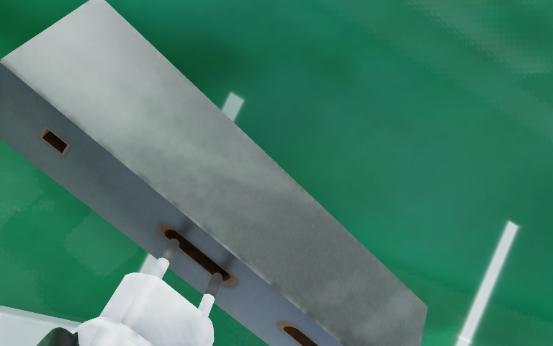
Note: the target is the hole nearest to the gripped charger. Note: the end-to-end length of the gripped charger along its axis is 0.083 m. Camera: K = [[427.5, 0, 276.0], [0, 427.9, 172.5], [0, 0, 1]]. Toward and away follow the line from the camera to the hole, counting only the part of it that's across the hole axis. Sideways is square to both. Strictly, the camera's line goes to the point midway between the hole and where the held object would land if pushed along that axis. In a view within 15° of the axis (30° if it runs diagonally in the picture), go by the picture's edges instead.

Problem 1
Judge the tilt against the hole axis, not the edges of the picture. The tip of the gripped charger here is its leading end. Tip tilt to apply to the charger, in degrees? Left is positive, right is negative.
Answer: -5°
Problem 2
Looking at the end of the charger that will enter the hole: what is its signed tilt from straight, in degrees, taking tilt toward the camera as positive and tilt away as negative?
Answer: -16°
